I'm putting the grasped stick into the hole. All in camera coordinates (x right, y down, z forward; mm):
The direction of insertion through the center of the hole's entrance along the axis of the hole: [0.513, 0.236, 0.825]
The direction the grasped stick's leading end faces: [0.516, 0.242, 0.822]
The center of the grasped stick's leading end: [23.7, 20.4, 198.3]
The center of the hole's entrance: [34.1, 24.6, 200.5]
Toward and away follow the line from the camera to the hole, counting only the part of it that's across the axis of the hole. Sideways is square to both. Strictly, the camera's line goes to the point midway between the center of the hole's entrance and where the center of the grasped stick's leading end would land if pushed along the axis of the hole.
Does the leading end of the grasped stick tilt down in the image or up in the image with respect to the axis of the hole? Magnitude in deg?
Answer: 0°
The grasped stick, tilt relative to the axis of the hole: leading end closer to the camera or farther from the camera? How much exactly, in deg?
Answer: 0°
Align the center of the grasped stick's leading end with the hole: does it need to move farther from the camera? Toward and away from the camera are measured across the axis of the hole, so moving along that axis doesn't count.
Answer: No
